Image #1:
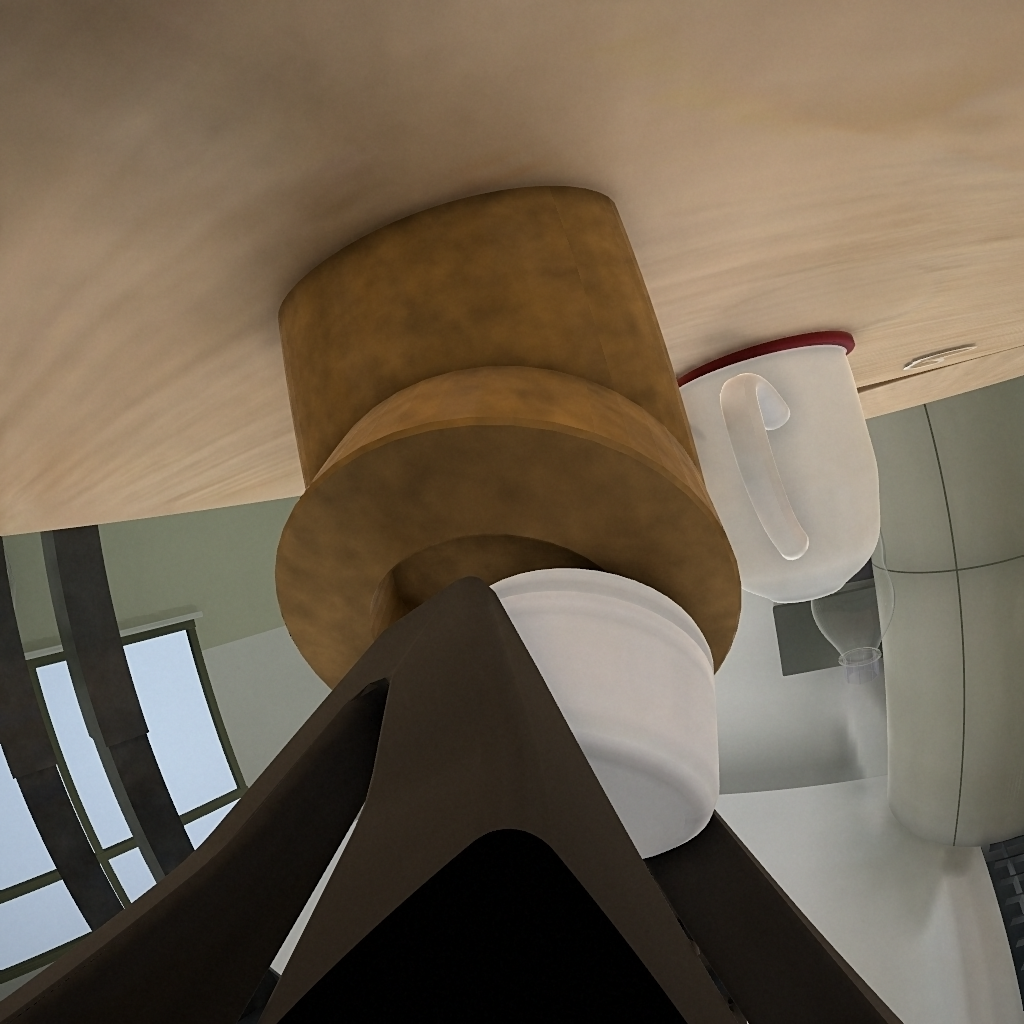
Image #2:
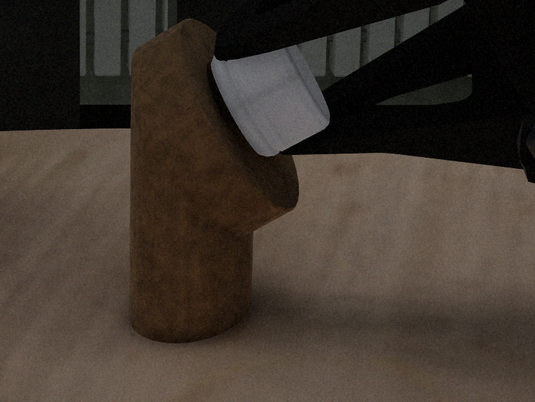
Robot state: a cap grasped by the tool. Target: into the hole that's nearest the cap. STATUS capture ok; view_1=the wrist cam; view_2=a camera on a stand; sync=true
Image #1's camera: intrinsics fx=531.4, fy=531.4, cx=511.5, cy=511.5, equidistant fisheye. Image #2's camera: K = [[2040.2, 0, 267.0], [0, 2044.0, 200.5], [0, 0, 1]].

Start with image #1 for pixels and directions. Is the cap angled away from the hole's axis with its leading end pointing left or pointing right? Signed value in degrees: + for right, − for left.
+9

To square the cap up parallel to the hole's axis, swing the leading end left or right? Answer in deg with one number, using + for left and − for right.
+9

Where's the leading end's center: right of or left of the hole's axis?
Right

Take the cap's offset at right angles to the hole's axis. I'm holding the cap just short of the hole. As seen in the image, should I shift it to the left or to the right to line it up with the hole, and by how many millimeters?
To the left, 9.8 mm
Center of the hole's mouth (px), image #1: [502, 643]
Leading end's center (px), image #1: [579, 657]
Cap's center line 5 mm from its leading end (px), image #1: [574, 689]
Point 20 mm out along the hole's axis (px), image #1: [487, 783]
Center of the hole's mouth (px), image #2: [241, 113]
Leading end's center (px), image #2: [236, 108]
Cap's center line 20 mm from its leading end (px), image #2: [299, 74]
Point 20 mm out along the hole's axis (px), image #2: [301, 79]
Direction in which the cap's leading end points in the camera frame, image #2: [-0.87, 0.46, 0.15]
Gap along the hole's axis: 2.3 mm
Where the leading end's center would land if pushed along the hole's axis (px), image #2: [229, 112]
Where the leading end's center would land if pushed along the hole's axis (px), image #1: [579, 643]

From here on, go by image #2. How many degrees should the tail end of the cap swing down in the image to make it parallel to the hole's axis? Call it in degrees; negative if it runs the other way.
-1

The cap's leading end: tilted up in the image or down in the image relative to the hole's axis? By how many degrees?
Up, 1°
